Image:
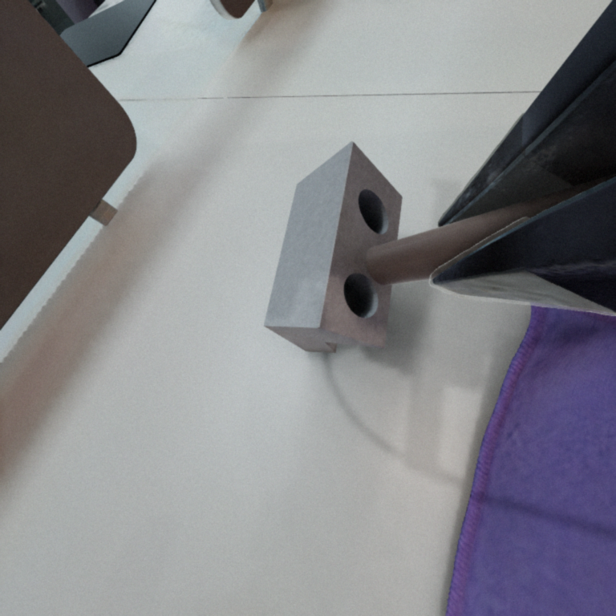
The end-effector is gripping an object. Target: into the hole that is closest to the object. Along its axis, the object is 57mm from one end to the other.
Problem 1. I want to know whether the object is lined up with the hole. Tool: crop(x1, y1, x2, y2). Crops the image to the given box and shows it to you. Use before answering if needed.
crop(280, 170, 500, 390)
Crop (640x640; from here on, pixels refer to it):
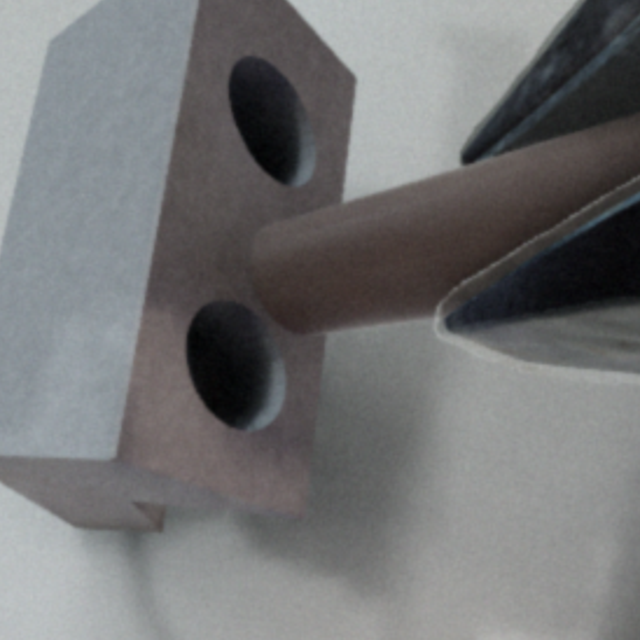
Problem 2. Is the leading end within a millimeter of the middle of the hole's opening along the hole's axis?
No
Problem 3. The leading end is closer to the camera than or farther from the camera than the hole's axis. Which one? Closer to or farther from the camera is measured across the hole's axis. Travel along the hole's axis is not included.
Farther
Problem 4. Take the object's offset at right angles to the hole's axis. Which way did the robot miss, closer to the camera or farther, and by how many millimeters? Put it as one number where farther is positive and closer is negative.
+3.5 mm
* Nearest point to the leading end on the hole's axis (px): x=282, y=361
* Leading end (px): x=289, y=282
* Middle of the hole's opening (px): x=239, y=366
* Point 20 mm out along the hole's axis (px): x=405, y=349
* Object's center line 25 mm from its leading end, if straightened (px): x=538, y=230
